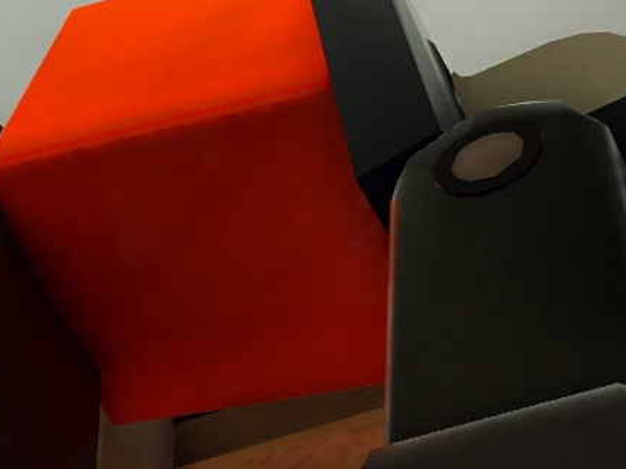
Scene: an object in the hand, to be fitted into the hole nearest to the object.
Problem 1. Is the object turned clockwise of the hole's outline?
Yes.
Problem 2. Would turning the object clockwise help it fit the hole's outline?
No.
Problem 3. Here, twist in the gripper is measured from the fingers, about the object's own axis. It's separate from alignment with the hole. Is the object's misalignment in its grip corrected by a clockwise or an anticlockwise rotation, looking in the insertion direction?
Anticlockwise
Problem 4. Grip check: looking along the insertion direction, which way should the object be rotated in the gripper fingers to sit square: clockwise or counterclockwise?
Counterclockwise
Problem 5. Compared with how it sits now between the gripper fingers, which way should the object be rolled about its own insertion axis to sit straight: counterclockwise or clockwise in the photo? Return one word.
counterclockwise
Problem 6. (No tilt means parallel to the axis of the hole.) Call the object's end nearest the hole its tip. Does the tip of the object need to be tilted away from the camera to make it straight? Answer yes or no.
no
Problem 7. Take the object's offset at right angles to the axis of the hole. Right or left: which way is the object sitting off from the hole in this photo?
right
